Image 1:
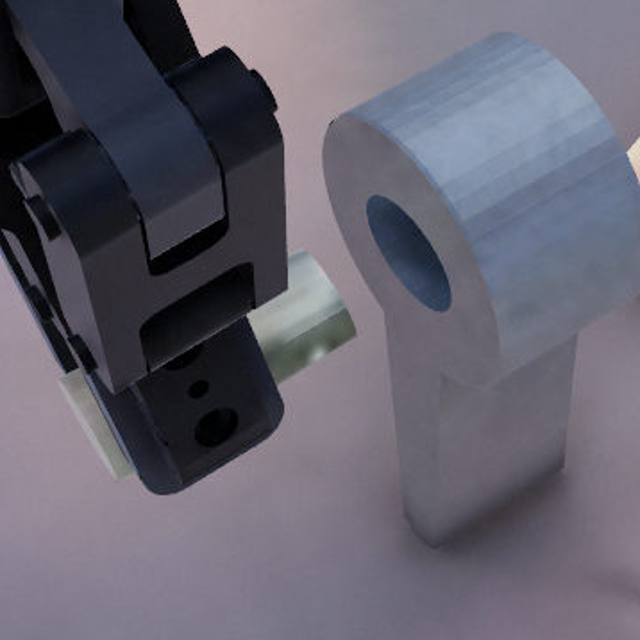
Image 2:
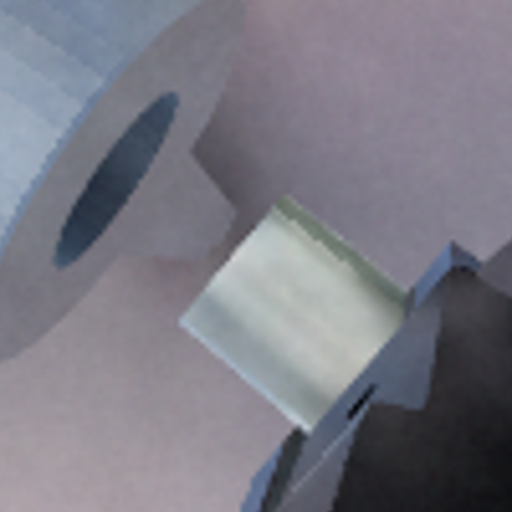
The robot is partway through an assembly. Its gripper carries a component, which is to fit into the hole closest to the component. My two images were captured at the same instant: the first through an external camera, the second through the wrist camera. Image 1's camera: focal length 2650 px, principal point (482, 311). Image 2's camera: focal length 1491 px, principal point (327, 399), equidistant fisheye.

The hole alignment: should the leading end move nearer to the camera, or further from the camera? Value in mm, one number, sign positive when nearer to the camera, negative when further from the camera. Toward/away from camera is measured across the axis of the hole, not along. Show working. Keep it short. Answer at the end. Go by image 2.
Image 2: leading end at (231, 257), hole at (116, 181)
Image 1: leading end at (328, 293), hole at (408, 253)
Let g be the gap along the axis, d the offset away from image 2's camera, and s the offset downward in image 2
s ≈ -0.3 mm
In image 2 it looks 13.3 mm out along the axis: 0.97 g + 0.24 d = 13.3
In image 1 it looks -0.7 mm across the axis (down is positive): 0.54 d - 0.84 s = -0.7
Solving: g = 14.1 mm, d = -1.8 mm
So: -1.8

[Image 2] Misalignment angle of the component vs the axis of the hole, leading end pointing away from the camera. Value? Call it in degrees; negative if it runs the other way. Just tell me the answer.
-8

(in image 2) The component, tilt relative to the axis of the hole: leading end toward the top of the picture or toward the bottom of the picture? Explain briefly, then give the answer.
Leading end at (231, 257)
10 mm back along its center line: (311, 324)
If it were straight, that would be at (317, 316)
The difference has a component of 9.5 px toward the bottom of the picture
At about 10.43 px/mm, that's 9.5 / 10.43 = 0.9 mm
Its tail end leans asin(0.9 / 10) = 5° that way, so its leading end points toward the top of the picture
So: up
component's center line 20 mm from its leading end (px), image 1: (206, 362)
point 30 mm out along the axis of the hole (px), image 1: (235, 352)
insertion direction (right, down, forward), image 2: [-0.82, -0.57, 0.04]
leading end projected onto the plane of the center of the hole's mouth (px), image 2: (114, 176)
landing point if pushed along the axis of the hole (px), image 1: (409, 247)

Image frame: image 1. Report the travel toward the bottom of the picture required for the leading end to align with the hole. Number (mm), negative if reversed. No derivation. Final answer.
0.7

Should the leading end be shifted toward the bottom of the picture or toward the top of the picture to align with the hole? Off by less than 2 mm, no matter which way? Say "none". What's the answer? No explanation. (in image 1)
none
